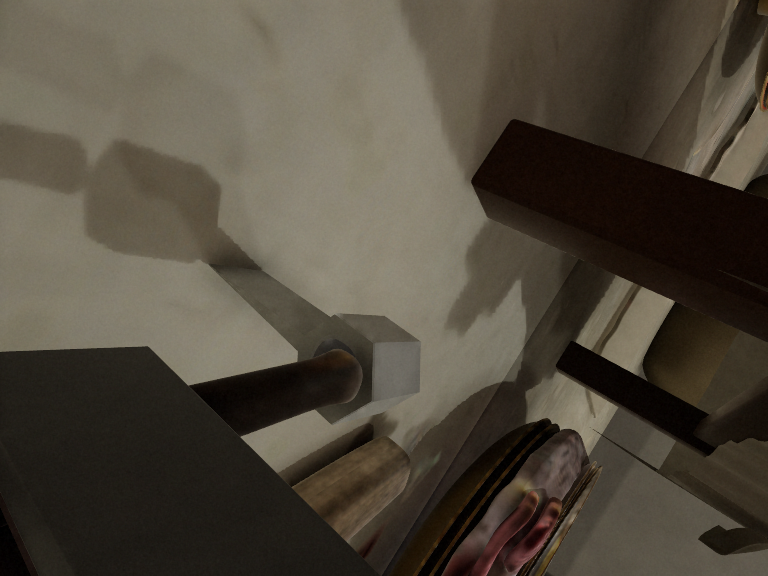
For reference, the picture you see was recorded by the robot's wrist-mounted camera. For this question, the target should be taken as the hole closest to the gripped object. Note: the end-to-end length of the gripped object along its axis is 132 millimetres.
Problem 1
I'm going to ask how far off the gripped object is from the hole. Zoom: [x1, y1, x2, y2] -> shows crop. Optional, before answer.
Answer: [210, 210, 490, 490]
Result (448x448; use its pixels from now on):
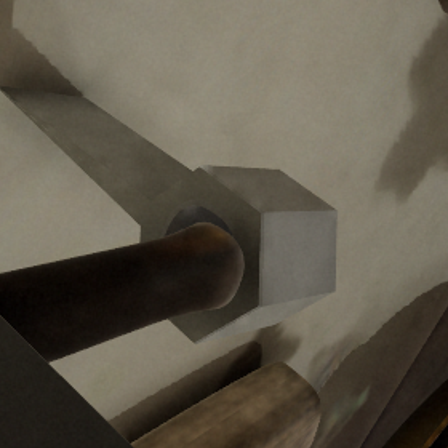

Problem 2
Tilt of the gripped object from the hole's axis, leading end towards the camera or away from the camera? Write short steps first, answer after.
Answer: If it were straight, the gripped object would be seen about 37° from end-on
It's seen about 35° from end-on
Its rear end leans 37 - 35 = 2° towards the camera, so its leading end points away from the camera
Answer: Away

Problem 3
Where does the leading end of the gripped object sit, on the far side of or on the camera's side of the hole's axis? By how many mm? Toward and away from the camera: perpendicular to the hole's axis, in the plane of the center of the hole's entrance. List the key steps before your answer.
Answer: Leading end at [213, 263], hole at [196, 254]
Gap along the axis ≈ 5.3 mm
Pushed straight in, it lands at [235, 261]
Its miss has a component of 37.7 px towards the camera
Scale that way ≈ 5.49 px/mm
Offset = 37.7 / 5.49 = 6.9 mm
Answer: Camera's side, 6.9 mm

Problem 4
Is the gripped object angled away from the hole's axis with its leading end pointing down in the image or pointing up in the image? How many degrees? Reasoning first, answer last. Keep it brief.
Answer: Leading end at [213, 263]
30 mm back along its center line: [55, 310]
If it were straight, that would be at [44, 283]
The difference has a component of 27.9 px down in the image
At about 9.57 px/mm, that's 27.9 / 9.57 = 2.9 mm
Its rear end leans asin(2.9 / 30) = 6° that way, so its leading end points up in the image
Answer: Up, 6°
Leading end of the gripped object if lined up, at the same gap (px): [173, 256]
